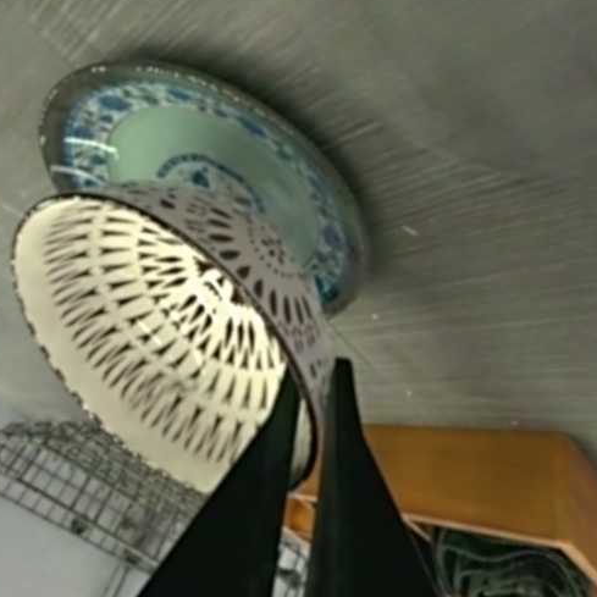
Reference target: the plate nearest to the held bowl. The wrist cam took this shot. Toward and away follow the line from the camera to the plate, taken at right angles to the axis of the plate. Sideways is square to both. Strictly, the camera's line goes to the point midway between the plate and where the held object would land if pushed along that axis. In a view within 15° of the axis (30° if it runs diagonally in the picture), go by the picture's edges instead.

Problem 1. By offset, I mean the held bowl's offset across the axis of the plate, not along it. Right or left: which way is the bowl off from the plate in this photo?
It's off to the right.

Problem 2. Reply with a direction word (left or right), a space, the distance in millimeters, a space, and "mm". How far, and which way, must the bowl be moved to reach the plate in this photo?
left 26.7 mm

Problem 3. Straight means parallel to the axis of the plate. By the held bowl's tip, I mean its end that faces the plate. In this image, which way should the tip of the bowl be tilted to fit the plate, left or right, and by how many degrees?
Left, 12 degrees

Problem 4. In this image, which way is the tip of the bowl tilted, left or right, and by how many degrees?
Right, 12 degrees

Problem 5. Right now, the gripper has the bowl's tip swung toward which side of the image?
Right

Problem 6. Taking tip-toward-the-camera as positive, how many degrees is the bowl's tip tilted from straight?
-10 degrees

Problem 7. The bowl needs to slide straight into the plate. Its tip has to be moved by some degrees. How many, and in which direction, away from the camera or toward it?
10 degrees, toward the camera.

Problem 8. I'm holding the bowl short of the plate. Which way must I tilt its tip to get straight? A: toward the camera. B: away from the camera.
A

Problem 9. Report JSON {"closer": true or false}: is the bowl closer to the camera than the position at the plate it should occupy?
{"closer": true}
